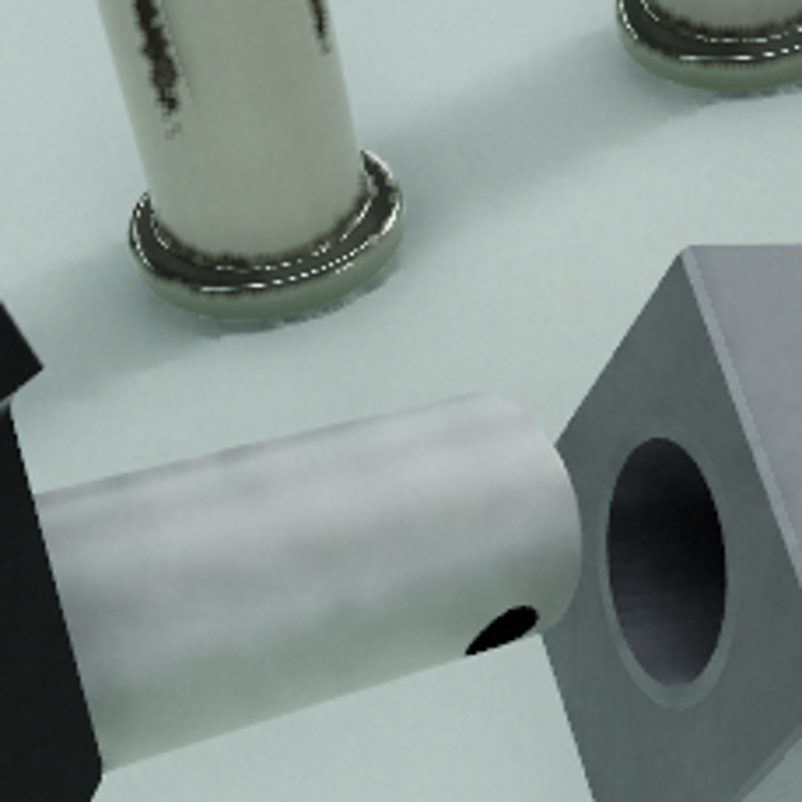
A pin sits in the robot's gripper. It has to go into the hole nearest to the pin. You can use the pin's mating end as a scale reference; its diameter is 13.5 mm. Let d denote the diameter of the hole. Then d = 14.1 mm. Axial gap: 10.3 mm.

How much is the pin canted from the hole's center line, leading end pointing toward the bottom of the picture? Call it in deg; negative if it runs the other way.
-9

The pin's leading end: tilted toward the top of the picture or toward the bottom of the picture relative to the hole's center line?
Up

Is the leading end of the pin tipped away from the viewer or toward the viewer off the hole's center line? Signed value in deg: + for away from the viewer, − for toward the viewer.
+12

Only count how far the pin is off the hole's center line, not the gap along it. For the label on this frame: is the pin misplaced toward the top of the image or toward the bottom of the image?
Top

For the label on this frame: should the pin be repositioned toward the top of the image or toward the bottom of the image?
Bottom

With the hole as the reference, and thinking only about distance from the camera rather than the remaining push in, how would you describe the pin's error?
Closer to the camera than the target

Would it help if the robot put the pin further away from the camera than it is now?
Yes

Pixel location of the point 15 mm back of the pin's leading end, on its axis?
(269, 578)

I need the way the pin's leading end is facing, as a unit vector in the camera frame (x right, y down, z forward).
[0.70, -0.23, 0.68]

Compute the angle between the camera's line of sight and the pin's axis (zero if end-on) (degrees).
54

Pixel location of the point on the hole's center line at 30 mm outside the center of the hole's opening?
(141, 607)

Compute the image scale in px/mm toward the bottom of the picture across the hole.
17.7

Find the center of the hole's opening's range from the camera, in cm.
15.0 cm

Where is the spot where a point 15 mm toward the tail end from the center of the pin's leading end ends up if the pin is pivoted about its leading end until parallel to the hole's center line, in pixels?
(235, 533)

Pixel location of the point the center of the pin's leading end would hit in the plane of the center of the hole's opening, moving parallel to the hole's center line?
(672, 501)

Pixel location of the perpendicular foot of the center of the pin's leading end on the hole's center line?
(497, 577)
